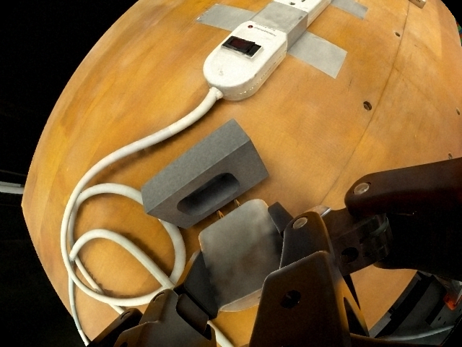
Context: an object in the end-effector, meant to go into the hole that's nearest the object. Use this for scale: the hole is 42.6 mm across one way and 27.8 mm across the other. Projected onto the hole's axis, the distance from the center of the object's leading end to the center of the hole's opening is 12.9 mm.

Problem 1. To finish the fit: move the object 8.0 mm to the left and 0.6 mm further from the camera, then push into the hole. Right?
Not yet. Tilt the object's tail end 3 degrees to the right and 14 degrees further from the camera, pivoting on its leading end. Then make that move, and slide it straight in.
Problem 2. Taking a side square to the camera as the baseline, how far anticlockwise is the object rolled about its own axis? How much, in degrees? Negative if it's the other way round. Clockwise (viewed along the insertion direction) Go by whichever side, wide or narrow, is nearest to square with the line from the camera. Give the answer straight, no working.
16
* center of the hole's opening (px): (209, 196)
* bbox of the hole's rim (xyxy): [176, 173, 239, 215]
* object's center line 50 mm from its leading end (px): (259, 280)
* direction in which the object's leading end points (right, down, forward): [-0.30, -0.56, 0.77]
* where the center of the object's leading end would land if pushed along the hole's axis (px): (219, 191)
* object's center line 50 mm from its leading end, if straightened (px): (266, 281)
